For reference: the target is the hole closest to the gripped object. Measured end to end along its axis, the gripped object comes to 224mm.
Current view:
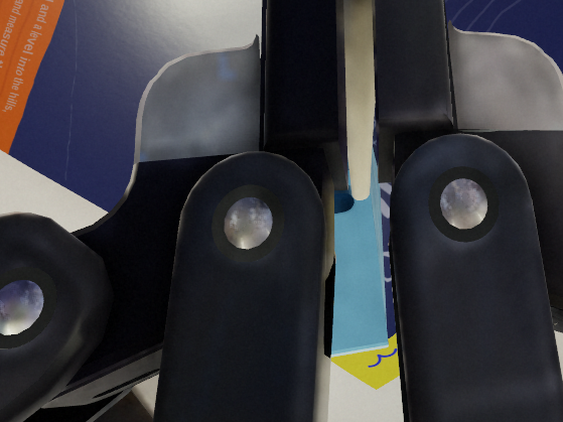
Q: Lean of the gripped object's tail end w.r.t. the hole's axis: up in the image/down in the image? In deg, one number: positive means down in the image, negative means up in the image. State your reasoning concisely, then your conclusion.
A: Leading end at (360, 194)
50 mm back along its center line: (358, 135)
If it were straight, that would be at (357, 143)
The difference has a component of 7.7 px up in the image
At about 5.03 px/mm, that's 7.7 / 5.03 = 1.5 mm
Its tail end leans asin(1.5 / 50) = 2° that way, so its leading end points down in the image
So: -2
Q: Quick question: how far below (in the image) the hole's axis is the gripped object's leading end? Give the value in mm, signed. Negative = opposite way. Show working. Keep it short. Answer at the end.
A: Leading end at (360, 194), hole at (338, 198)
Gap along the axis ≈ 26.1 mm
Pushed straight in, it lands at (361, 213)
Its miss has a component of 14.4 px down in the image
Scale that way ≈ 3.73 px/mm
Offset = 14.4 / 3.73 = 3.9 mm
So: 3.9
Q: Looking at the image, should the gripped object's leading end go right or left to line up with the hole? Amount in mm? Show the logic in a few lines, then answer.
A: Leading end at (360, 194), hole at (338, 198)
Gap along the axis ≈ 26.1 mm
Pushed straight in, it lands at (361, 213)
Its miss has a component of 24.3 px right
Scale that way ≈ 3.68 px/mm
Offset = 24.3 / 3.68 = 6.6 mm
So: left, 6.6 mm
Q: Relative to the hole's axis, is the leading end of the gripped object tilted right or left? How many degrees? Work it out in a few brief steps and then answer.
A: Leading end at (360, 194)
50 mm back along its center line: (358, 135)
If it were straight, that would be at (357, 143)
The difference has a component of 0.7 px right
At about 5.12 px/mm, that's 0.7 / 5.12 = 0.1 mm
Its tail end leans asin(0.1 / 50) = 0° that way
So: 0°
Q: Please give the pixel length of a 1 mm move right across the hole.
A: 3.7
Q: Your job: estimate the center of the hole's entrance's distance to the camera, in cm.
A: 25.4 cm
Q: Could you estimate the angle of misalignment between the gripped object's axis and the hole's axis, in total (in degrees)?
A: 2°
